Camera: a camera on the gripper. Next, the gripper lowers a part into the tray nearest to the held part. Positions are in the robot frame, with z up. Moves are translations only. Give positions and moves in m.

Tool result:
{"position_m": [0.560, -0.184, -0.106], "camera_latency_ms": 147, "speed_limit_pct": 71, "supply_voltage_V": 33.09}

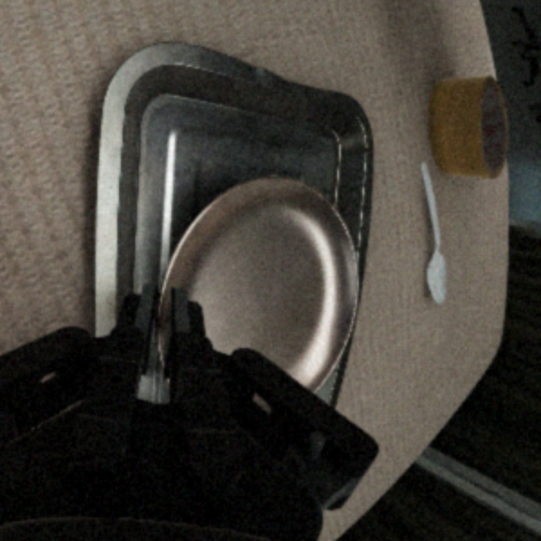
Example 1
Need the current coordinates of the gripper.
[0.560, -0.184, -0.106]
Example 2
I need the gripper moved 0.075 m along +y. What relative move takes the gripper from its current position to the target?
[0.000, 0.075, 0.000]
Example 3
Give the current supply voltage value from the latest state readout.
33.09 V
